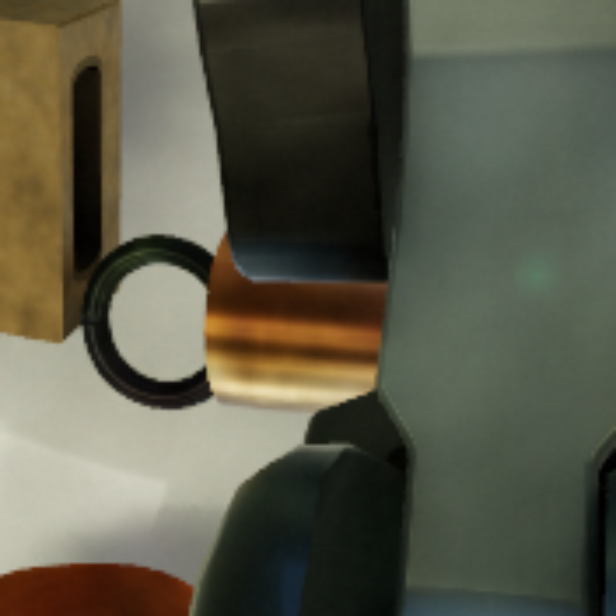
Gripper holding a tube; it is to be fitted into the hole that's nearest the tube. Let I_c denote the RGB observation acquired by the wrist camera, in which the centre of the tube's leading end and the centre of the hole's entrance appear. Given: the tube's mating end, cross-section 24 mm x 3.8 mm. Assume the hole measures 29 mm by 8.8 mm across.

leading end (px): (81, 316)
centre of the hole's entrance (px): (87, 170)
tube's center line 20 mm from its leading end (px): (219, 326)
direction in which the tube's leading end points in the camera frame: [-0.95, -0.03, 0.31]
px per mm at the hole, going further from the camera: 3.0
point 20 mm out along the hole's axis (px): (226, 189)
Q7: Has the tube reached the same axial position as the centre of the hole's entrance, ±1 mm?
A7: yes
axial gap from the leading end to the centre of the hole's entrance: 1 mm
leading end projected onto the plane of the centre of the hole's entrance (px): (76, 315)
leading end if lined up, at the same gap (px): (93, 170)
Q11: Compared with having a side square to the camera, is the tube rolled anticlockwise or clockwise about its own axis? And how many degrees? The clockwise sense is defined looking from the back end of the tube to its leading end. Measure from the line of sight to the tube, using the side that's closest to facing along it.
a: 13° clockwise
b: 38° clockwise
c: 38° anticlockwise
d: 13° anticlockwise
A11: d
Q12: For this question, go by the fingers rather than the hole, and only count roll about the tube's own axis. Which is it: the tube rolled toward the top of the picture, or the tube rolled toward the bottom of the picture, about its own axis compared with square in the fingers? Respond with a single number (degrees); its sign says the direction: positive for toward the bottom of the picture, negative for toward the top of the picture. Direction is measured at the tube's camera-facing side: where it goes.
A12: -14
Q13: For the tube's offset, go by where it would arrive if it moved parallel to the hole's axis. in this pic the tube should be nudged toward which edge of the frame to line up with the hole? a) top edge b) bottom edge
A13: a
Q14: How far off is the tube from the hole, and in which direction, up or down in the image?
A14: 20 mm down
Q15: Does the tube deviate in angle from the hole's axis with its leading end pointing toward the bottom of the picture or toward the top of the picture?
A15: down
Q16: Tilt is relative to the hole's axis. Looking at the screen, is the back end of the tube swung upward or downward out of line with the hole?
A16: upward
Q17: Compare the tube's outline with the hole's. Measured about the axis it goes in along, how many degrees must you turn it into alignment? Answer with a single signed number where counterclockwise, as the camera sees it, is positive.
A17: +11 degrees
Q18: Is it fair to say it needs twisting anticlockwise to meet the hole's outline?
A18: Yes
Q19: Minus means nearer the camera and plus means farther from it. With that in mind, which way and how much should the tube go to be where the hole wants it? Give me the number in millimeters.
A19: -4 mm
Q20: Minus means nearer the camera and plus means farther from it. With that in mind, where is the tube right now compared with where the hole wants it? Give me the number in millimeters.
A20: +4 mm
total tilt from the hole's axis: 5°
